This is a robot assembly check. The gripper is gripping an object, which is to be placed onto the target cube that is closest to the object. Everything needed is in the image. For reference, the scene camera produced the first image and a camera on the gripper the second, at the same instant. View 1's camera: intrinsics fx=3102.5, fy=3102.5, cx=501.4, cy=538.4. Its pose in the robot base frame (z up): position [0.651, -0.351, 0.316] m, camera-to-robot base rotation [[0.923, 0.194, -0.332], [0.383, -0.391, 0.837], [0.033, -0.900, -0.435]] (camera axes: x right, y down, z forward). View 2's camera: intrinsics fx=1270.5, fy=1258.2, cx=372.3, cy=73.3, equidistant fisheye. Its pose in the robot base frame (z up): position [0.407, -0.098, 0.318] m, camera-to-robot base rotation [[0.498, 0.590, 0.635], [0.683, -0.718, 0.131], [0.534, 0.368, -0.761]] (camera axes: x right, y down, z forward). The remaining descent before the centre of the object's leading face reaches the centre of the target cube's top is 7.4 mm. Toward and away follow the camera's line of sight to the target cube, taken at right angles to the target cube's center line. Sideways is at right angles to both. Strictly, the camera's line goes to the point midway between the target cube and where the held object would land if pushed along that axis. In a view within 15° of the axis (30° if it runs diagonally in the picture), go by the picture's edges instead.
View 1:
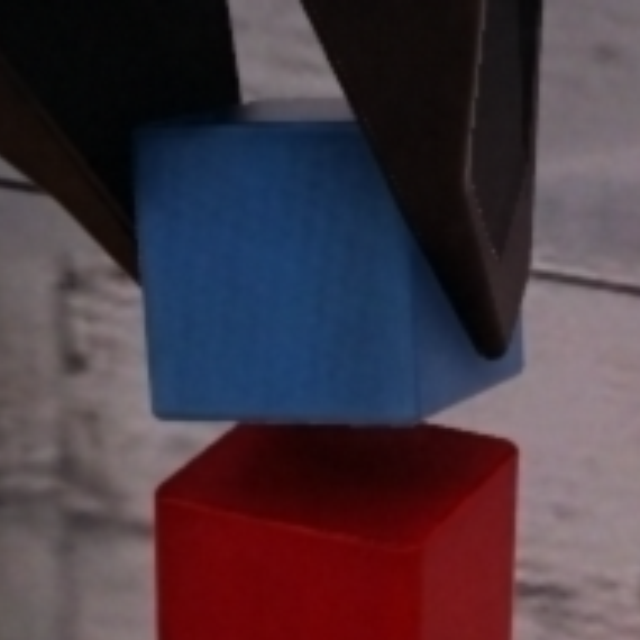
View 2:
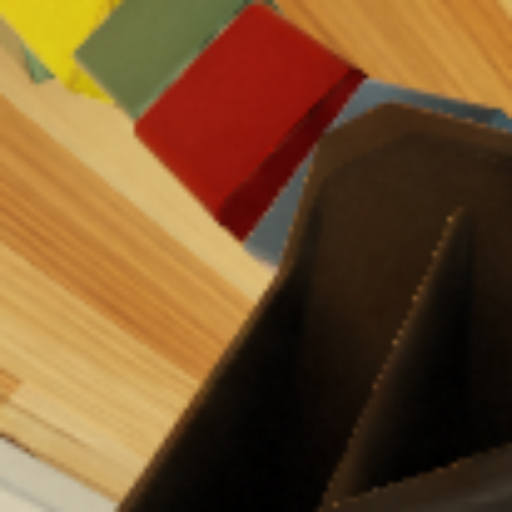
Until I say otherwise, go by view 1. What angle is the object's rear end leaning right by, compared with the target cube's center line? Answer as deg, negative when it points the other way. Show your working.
Leading end at [342, 398]
20 mm back along its center line: [330, 200]
If it were straight, that would be at [344, 210]
The difference has a component of 14.9 px left
At about 10.15 px/mm, that's 14.9 / 10.15 = 1.5 mm
Its rear end leans asin(1.5 / 20) = 4° that way, so its leading end points right
So: -4
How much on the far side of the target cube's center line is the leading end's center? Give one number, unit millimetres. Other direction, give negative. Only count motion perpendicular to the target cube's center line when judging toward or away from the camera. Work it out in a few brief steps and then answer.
View 1: leading end at [342, 398], target cube at [340, 465]
View 2: leading end at [367, 218], target cube at [338, 195]
Let g be the gap along the axis, d the offset away from view 1's camera, and s the offset to the right in view 1
s ≈ 0.2 mm
In view 1 it looks 6.7 mm out along the axis: 0.91 g + 0.42 d = 6.7
In view 2 it looks -0.1 mm across the axis (down is positive): -0.93 d - 0.36 s = -0.1
Solving: g = 7.3 mm, d = 0.0 mm
So: 0.0
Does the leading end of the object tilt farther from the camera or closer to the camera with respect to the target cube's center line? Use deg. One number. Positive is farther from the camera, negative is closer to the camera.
-14
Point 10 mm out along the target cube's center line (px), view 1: [341, 374]
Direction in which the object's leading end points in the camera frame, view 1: [0.05, 0.98, 0.21]
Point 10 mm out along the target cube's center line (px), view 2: [376, 227]
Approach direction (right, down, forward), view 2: [-0.53, -0.37, 0.76]
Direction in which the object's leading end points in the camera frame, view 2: [-0.56, -0.13, 0.82]
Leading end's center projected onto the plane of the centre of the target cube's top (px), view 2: [339, 195]
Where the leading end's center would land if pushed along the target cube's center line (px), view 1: [342, 465]
